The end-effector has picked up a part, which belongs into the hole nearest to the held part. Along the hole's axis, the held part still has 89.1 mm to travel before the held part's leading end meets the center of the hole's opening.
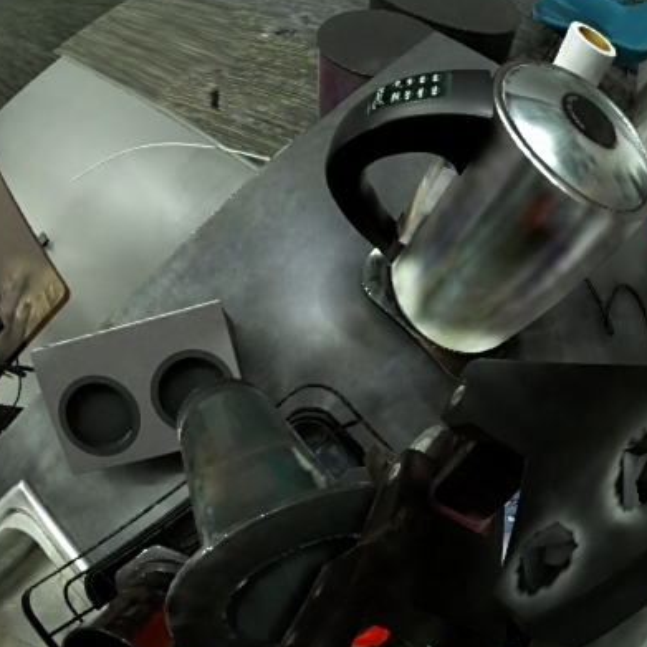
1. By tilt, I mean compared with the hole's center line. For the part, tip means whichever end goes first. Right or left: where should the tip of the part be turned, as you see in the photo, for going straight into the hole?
right
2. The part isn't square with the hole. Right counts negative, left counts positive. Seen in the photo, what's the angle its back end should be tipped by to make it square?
3°
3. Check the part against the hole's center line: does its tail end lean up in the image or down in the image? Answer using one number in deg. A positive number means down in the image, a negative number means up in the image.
7
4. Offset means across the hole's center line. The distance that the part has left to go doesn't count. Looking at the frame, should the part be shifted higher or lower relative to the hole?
Lower
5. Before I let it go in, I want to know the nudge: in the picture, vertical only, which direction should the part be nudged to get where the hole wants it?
Down
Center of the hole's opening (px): (193, 392)
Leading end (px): (226, 424)
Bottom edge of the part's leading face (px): (225, 466)
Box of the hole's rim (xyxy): [157, 357, 228, 426]
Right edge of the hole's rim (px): (229, 391)
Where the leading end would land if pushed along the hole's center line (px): (210, 385)
